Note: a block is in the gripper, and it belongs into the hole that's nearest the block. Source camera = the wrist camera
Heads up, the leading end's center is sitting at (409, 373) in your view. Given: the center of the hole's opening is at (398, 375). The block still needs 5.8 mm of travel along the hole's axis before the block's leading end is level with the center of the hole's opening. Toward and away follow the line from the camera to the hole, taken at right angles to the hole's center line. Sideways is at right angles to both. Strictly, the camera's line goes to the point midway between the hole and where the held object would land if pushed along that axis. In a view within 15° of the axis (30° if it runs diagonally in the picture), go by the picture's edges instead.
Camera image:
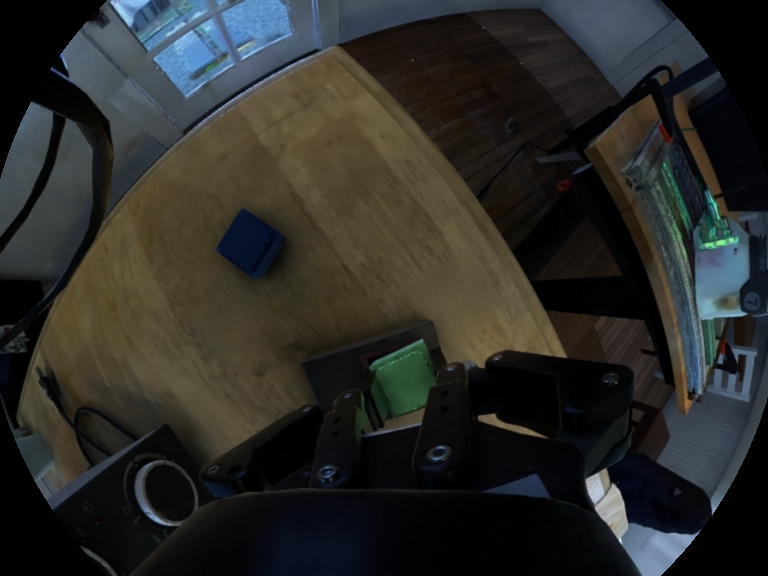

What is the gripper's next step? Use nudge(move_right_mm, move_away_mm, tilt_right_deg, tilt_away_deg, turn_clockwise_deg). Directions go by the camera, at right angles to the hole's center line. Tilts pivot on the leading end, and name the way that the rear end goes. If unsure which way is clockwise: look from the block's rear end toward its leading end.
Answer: nudge(-6.5, -0.4, 10, 11, 9)
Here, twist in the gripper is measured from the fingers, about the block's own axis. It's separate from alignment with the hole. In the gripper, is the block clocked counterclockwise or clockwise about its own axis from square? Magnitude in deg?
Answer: Counterclockwise, 9°
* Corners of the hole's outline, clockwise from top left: (364, 359), (416, 342), (429, 389), (380, 405)
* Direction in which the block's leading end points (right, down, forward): [0.14, 0.09, 0.99]
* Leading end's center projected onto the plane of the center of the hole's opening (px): (408, 370)
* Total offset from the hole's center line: 6.5 mm
